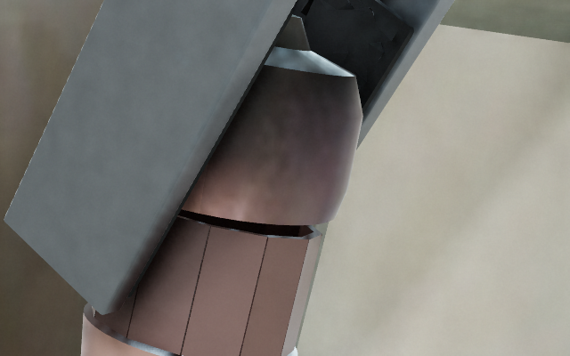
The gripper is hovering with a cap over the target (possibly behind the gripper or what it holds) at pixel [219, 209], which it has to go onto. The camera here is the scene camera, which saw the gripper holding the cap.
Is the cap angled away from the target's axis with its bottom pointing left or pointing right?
Right

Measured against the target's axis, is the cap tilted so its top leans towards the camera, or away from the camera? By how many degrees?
Towards, 3 degrees
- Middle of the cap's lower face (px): (222, 192)
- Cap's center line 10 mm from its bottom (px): (233, 133)
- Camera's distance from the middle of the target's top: 17.0 cm
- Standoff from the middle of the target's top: 3 mm
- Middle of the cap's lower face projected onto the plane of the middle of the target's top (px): (218, 208)
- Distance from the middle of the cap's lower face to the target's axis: 1 mm
